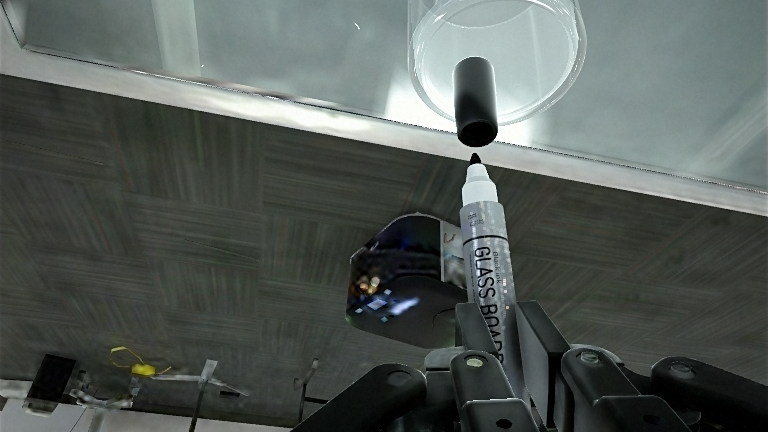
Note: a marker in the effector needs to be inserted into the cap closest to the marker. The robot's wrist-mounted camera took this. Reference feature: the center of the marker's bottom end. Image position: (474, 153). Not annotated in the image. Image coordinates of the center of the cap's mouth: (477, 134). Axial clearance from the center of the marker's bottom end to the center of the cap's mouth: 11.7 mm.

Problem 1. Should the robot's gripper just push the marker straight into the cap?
Not yet. Tilt the marker's tail end 2.4 degrees left and 11.3 degrees towards the camera, pivoting on its leading end. Then guide it straight in.
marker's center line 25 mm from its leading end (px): (481, 212)
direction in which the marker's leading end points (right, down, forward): [-0.03, -0.91, 0.42]
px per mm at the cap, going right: 2.6
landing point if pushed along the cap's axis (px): (473, 131)
